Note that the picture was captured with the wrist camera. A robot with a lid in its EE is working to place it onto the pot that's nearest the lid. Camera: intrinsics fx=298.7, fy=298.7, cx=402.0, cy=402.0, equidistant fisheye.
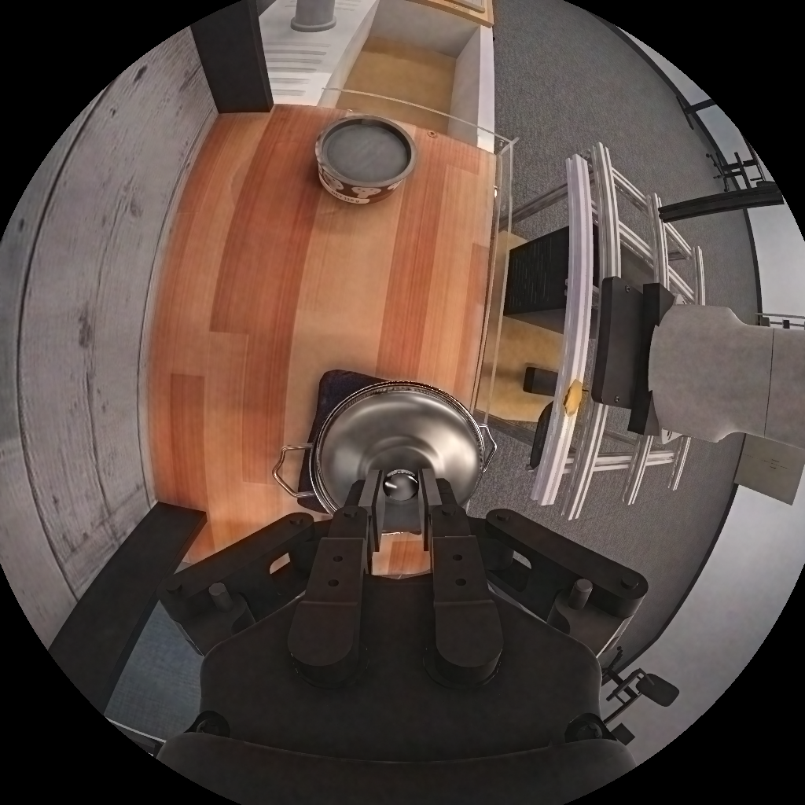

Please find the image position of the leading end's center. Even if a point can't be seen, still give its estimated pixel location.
(400, 465)

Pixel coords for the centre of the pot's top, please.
(393, 464)

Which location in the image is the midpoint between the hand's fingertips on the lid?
(401, 493)

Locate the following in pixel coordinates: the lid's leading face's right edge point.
(484, 465)

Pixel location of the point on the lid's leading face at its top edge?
(400, 380)

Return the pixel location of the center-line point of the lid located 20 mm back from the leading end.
(400, 484)

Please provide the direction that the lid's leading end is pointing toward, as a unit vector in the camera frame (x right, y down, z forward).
[-0.01, -0.26, 0.96]

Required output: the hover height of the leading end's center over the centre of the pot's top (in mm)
18.4 mm

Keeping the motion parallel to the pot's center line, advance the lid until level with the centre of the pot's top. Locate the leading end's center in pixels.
(392, 453)

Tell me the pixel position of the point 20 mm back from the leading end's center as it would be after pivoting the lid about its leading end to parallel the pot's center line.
(412, 480)

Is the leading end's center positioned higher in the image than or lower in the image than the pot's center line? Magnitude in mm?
Higher, 7.1 mm

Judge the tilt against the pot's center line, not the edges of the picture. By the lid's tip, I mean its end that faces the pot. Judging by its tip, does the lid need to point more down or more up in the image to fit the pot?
down

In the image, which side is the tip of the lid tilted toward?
Right
